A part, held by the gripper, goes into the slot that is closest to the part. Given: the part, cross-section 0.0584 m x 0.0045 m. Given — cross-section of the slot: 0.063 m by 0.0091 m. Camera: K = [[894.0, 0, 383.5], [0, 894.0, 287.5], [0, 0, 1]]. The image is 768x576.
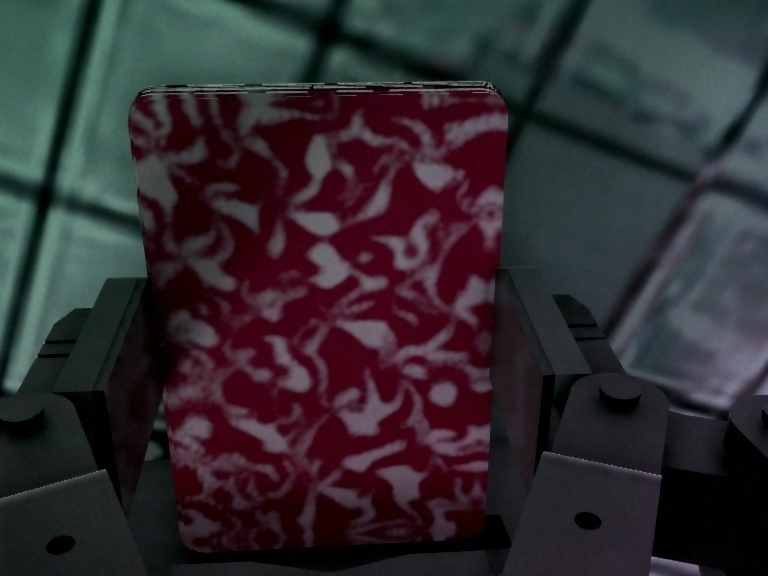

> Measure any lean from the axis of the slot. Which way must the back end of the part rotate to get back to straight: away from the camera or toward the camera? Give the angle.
Toward the camera, 4°
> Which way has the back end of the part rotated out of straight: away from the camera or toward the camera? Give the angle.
Away from the camera, 4°
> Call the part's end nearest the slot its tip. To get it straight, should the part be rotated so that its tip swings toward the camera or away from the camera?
Away from the camera
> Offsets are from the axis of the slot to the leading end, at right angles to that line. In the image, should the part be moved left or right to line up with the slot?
Right
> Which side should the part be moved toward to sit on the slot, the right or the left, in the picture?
right
